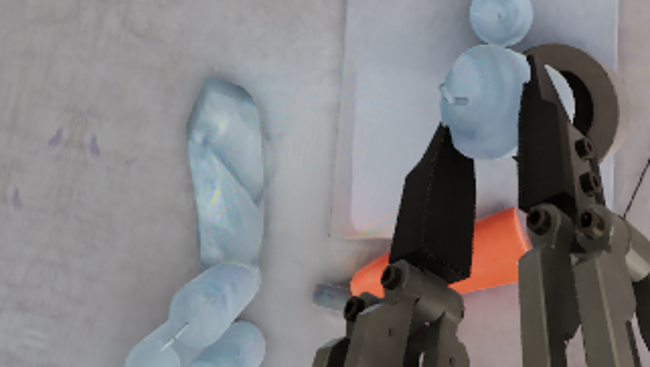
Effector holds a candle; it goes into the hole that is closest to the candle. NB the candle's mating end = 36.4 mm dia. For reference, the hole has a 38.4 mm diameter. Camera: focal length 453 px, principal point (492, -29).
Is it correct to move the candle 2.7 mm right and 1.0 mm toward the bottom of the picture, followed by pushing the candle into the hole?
No. That move goes the wrong way. Swing the candle's tail end 11 deg right and 3 deg toward the bottom of the picture, pivoting on its leading end. Shift the candle 2.7 mm left and 1.0 mm toward the bottom of the picture. Then push it straight in.
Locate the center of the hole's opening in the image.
(552, 108)
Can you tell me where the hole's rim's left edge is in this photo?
(514, 108)
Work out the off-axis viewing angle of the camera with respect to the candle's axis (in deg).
28 deg
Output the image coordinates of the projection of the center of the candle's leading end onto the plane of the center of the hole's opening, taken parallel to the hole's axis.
(558, 106)
